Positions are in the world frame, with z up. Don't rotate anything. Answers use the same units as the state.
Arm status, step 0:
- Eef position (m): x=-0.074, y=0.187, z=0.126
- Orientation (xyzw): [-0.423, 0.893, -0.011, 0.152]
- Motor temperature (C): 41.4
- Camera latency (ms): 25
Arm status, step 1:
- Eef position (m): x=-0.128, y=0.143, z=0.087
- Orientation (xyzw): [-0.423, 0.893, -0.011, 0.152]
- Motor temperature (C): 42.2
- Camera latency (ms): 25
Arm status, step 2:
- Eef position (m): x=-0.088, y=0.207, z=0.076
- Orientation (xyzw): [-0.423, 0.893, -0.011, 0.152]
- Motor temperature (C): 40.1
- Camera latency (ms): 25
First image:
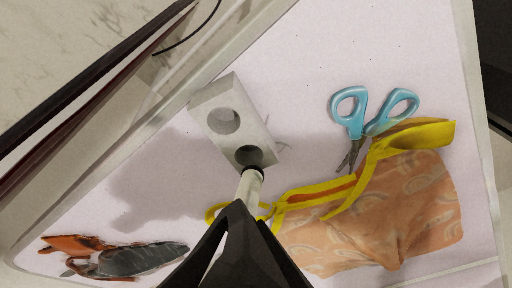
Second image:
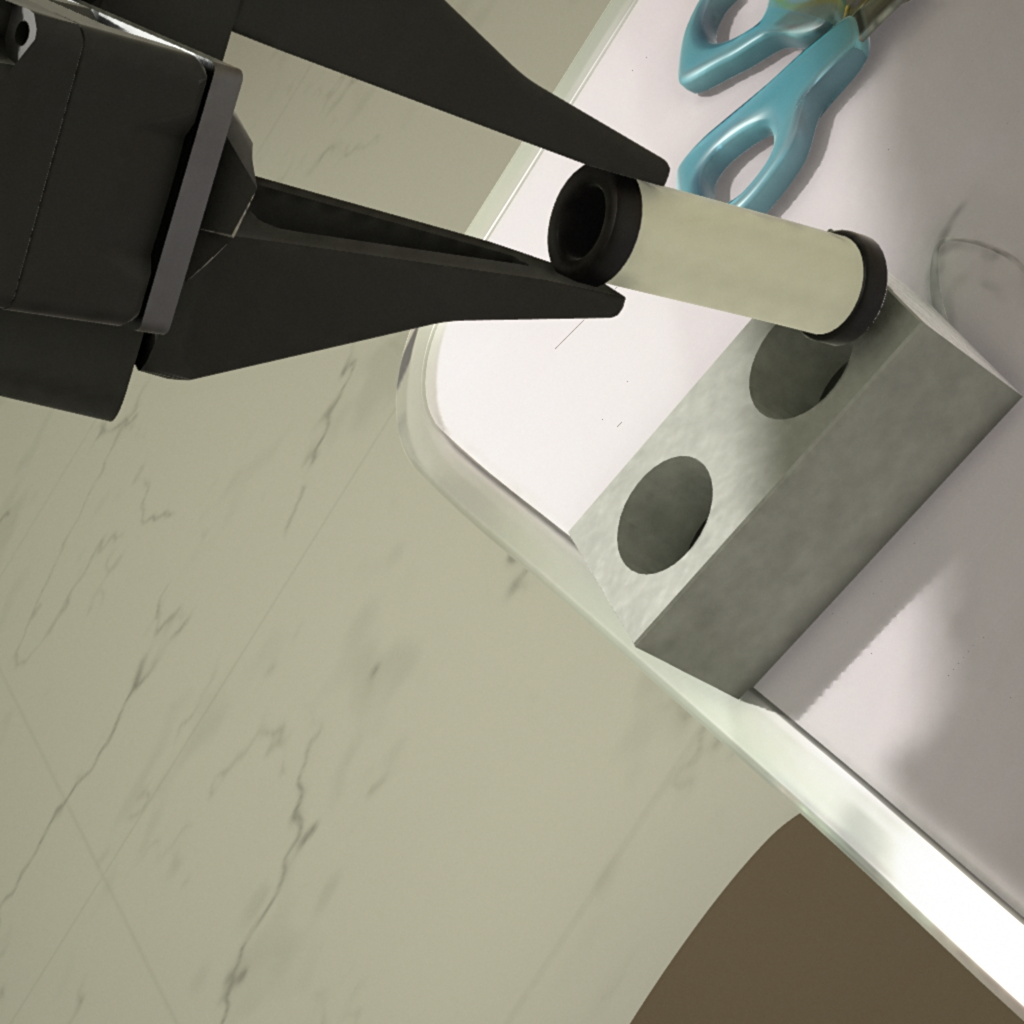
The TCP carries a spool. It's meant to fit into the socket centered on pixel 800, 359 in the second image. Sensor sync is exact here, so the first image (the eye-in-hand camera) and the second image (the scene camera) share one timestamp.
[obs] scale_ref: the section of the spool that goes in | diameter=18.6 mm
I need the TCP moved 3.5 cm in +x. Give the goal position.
x=-0.053, y=0.207, z=0.076
